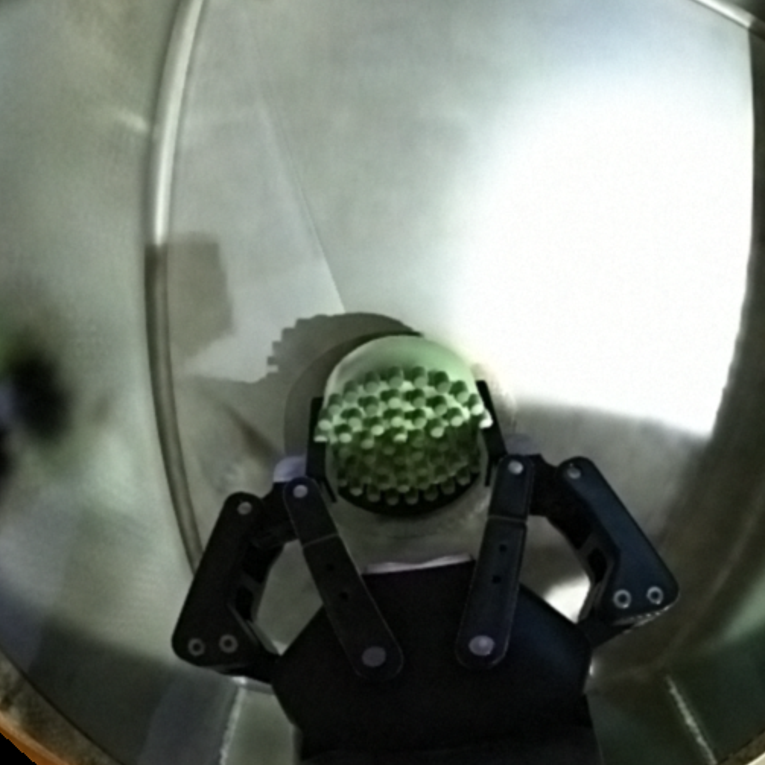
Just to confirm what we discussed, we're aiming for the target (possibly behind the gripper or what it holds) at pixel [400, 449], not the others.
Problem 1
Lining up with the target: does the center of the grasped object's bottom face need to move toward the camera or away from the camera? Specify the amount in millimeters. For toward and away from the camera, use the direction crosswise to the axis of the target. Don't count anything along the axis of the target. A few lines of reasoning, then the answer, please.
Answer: Leading end at (400, 396), target at (400, 449)
Gap along the axis ≈ 11.3 mm
Pushed straight on, it lands at (400, 386)
Its miss has a component of 63.4 px toward the camera
Scale that way ≈ 1.95 px/mm
Offset = 63.4 / 1.95 = 32.5 mm
=> away, 32.5 mm
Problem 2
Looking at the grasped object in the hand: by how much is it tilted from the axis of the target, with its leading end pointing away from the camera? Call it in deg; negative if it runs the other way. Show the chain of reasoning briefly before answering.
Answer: If it were straight, the grasped object would be seen about 23° from end-on
It's seen about 37° from end-on
Its rear end leans 37 - 23 = 14° away from the camera, so its leading end points toward the camera
=> -14
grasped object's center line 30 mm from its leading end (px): (404, 446)
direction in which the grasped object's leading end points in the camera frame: [-0.07, -0.41, 0.91]
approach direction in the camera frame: [-0.04, -0.17, 0.98]
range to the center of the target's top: 19.8 cm
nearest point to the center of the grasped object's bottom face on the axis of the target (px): (400, 462)
